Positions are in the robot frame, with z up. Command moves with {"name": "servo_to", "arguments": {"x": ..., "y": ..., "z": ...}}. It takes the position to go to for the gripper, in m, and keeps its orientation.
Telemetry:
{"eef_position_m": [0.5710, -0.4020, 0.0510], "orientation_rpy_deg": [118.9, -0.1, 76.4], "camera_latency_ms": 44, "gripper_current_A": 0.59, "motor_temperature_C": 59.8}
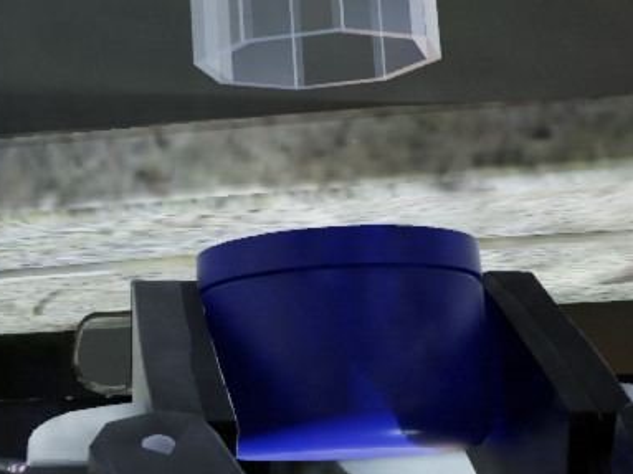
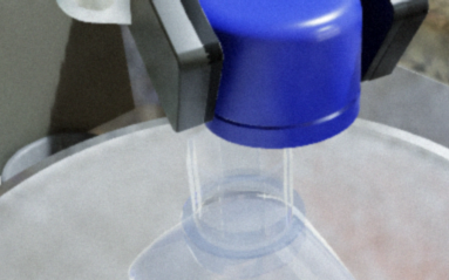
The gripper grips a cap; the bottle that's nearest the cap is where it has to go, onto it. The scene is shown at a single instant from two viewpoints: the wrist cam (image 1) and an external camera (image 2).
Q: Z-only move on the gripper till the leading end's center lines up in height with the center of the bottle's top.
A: {"name": "servo_to", "arguments": {"x": 0.5710, "y": -0.4020, "z": 0.0326}}

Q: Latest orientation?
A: [118.9, -0.1, 76.4]

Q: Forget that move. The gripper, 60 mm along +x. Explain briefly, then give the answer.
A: Now at [0.5710, -0.4020, 0.0510]
Move by [0.0600, 0.0000, 0.0000]
x: 0.5710 + 0.0600 = 0.6310
y: -0.4020 + 0.0000 = -0.4020
z: 0.0510 + 0.0000 = 0.0510
So: {"name": "servo_to", "arguments": {"x": 0.6310, "y": -0.4020, "z": 0.0510}}
